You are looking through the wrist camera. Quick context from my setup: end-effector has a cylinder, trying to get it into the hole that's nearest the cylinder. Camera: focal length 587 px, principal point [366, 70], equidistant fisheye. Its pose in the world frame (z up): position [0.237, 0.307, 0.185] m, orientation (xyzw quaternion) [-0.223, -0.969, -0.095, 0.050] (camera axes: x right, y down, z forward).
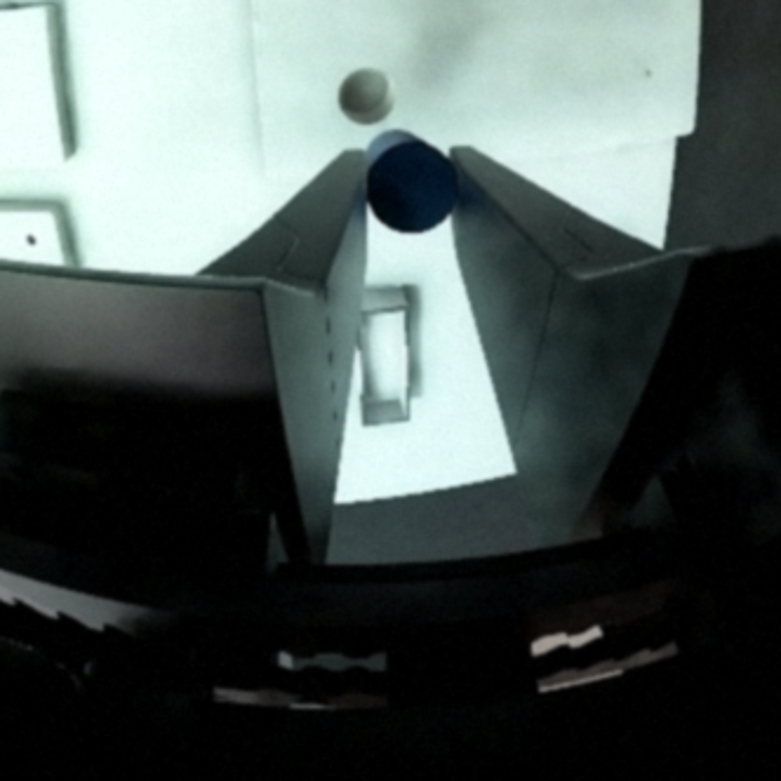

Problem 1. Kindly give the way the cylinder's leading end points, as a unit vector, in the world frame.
[-0.02, 0.25, -0.97]
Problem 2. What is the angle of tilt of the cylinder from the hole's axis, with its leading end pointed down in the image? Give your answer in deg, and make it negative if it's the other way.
12.7
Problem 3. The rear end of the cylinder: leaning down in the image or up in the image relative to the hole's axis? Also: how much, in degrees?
12.7° up
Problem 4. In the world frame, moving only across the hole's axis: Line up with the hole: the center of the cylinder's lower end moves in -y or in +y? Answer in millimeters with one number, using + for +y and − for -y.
-12.0
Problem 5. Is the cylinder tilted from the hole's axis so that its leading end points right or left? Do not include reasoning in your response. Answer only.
right
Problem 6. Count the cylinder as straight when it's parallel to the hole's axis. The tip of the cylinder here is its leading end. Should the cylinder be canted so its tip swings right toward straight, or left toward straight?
Left
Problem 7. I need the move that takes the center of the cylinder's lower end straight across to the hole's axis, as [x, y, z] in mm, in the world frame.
[-1.7, -12.0, 0.0]
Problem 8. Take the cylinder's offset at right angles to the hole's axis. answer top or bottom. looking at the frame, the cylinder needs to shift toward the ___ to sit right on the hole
top
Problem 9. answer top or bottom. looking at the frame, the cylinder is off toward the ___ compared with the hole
bottom
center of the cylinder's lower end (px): [395, 160]
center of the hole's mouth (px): [367, 96]
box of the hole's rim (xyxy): [338, 67, 396, 124]
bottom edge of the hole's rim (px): [367, 124]
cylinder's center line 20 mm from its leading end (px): [401, 169]
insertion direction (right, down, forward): [-0.14, -0.16, 0.98]
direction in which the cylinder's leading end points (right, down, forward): [-0.01, 0.06, 1.00]
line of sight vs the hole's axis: 14.4°
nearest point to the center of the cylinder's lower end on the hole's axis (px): [382, 117]
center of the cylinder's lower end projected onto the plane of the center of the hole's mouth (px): [379, 134]
